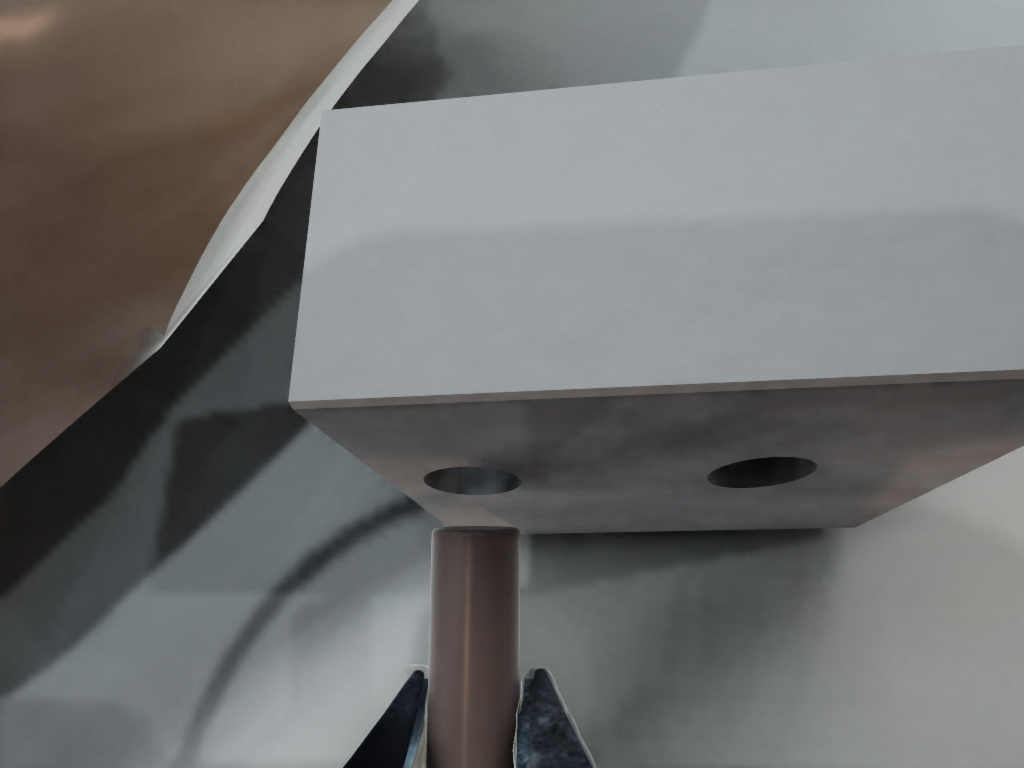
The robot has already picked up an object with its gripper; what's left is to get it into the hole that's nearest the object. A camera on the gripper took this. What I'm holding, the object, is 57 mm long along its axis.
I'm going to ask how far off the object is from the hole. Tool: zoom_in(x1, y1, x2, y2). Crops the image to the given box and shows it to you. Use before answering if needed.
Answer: zoom_in(310, 318, 760, 768)
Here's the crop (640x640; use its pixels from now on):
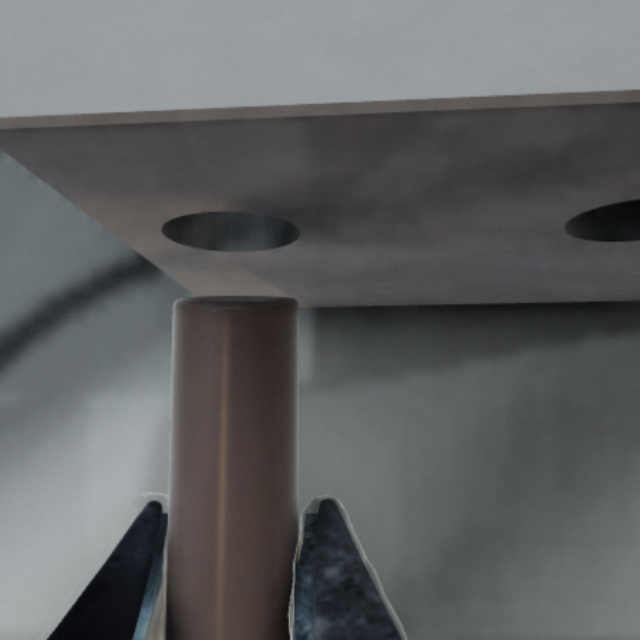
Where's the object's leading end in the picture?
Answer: (236, 298)
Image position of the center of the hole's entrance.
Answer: (231, 233)
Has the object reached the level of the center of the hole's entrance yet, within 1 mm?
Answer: no
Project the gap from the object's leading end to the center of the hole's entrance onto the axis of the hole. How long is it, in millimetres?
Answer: 6.8 mm
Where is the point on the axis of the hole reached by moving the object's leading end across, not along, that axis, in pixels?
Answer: (230, 301)
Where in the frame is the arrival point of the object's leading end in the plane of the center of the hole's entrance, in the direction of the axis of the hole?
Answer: (237, 228)
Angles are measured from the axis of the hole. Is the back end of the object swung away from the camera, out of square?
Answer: Yes
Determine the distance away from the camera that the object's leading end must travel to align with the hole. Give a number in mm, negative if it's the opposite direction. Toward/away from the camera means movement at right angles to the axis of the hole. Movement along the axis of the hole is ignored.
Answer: +2.1
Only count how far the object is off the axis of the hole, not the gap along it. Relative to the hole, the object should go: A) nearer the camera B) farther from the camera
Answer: B
